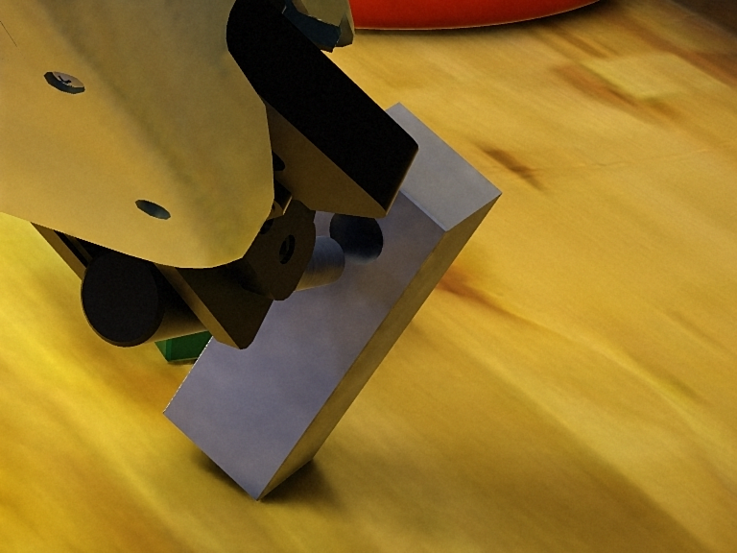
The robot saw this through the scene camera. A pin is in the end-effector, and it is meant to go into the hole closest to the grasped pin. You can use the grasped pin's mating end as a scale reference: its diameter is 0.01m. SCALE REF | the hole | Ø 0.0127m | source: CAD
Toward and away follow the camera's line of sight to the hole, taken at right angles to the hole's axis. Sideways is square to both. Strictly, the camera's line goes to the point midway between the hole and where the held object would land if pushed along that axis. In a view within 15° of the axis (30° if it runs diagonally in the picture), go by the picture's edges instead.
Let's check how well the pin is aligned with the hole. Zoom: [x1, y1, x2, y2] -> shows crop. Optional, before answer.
[280, 190, 420, 330]
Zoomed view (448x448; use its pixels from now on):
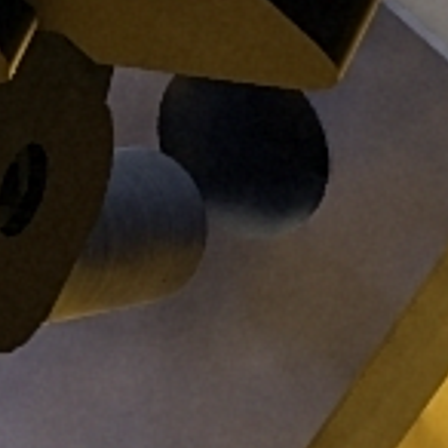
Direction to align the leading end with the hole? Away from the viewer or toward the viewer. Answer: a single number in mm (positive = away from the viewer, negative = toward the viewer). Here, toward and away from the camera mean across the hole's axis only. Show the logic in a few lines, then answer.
Leading end at (149, 223), hole at (242, 145)
Gap along the axis ≈ 8.0 mm
Pushed straight in, it lands at (212, 181)
Its miss has a component of 44.5 px away from the viewer
Scale that way ≈ 12.37 px/mm
Offset = 44.5 / 12.37 = 3.6 mm
Final answer: -3.6
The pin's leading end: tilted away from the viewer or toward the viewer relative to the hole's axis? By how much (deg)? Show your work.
Leading end at (149, 223)
10 mm back along its center line: (72, 236)
If it were straight, that would be at (67, 277)
The difference has a component of 23.2 px toward the viewer
At about 12.48 px/mm, that's 23.2 / 12.48 = 1.9 mm
Its back end leans asin(1.9 / 10) = 11° that way, so its leading end points away from the viewer
Final answer: Away, 11°
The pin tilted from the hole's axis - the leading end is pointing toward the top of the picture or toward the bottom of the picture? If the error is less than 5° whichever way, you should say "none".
Down
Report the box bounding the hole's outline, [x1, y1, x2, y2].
[157, 51, 329, 238]
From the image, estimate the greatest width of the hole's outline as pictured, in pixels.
198 px
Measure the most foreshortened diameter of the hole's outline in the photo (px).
157 px
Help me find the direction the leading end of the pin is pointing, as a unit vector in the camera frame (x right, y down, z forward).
[0.46, -0.09, 0.88]
